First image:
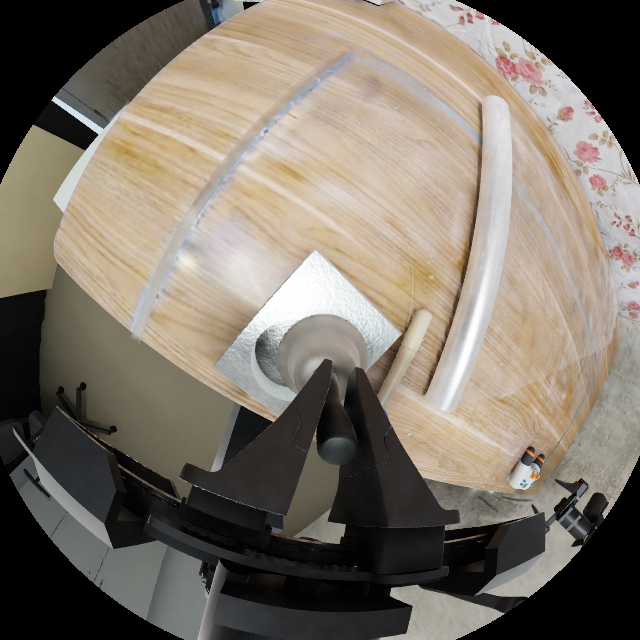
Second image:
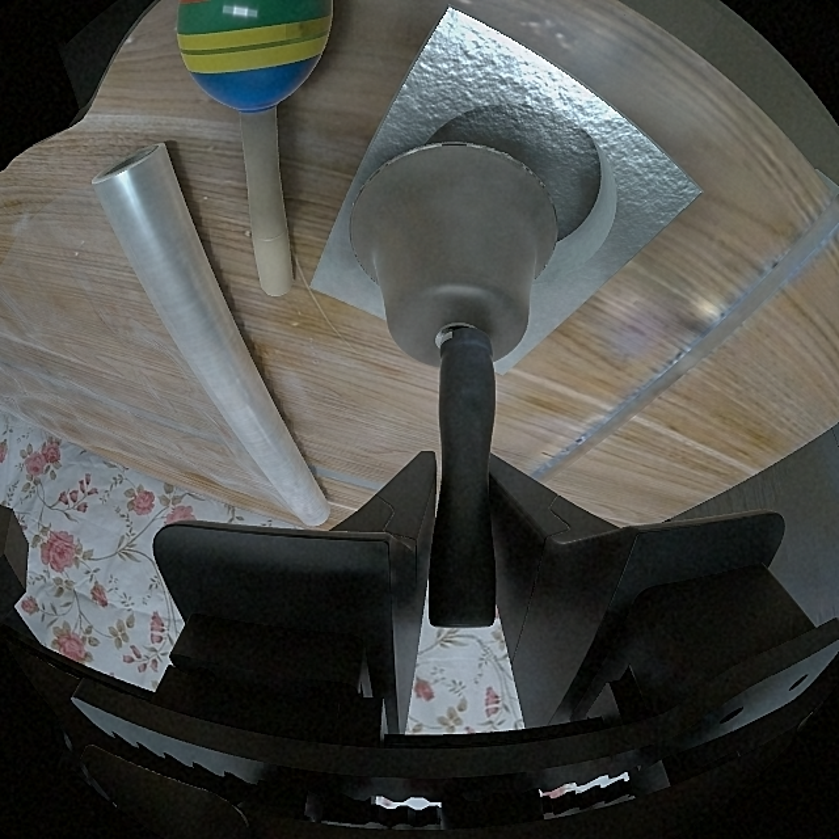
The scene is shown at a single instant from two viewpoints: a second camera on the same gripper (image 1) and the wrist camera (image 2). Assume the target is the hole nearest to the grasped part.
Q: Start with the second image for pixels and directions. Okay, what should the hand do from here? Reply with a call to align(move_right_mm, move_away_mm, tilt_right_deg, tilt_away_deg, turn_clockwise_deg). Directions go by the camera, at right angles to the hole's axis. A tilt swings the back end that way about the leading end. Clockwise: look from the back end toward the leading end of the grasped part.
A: align(21.2, -11.0, -6, -6, 0)
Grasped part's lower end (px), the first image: (322, 359)
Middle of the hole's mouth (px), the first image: (294, 363)
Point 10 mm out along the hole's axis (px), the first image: (295, 367)
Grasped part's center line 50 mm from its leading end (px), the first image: (326, 378)
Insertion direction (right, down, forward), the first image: [-0.11, -0.20, 0.97]
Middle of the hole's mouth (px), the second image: (513, 203)
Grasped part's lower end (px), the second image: (453, 235)
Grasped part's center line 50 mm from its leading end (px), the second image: (458, 337)
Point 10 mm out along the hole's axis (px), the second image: (514, 215)
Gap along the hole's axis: 8.3 mm
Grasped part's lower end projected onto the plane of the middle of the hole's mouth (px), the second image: (455, 224)
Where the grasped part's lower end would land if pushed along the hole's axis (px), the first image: (321, 356)
